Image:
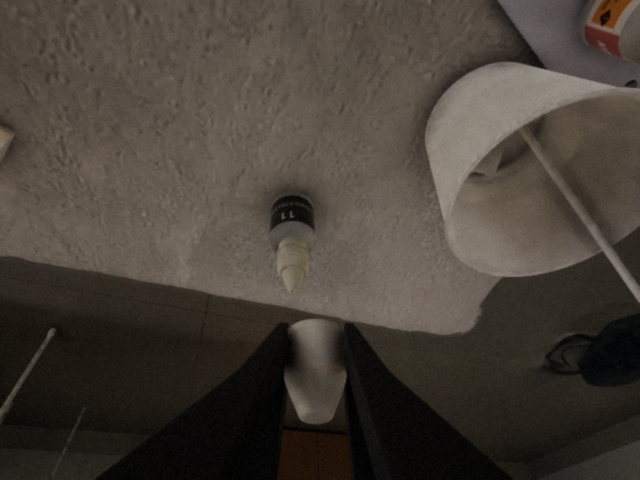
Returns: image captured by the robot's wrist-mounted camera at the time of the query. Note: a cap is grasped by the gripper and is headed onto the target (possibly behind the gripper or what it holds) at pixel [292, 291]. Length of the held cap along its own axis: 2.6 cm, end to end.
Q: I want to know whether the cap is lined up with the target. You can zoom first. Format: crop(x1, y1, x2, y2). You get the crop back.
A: crop(170, 200, 440, 470)
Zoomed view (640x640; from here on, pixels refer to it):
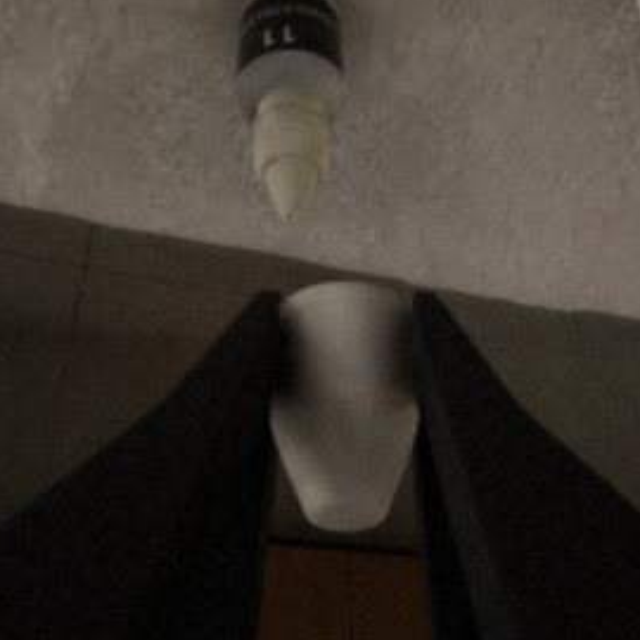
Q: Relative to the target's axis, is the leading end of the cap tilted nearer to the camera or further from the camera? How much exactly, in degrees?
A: Nearer, 1°
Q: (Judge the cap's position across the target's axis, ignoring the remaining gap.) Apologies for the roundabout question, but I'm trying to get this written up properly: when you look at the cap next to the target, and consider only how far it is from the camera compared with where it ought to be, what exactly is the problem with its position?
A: It's too close to the camera
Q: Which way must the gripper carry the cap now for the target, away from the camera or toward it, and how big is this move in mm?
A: Away from the camera, 9.3 mm.
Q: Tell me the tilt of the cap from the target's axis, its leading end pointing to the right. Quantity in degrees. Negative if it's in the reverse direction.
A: 0
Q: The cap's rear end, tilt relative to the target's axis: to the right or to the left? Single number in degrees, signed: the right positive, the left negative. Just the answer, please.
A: 0
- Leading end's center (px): [343, 321]
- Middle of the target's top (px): [291, 216]
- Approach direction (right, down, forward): [-0.03, -0.67, 0.74]
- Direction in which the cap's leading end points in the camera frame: [-0.03, -0.67, 0.74]
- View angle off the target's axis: 50°
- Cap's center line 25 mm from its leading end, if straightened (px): [348, 512]
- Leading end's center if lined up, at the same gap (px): [287, 357]
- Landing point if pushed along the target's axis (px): [339, 179]
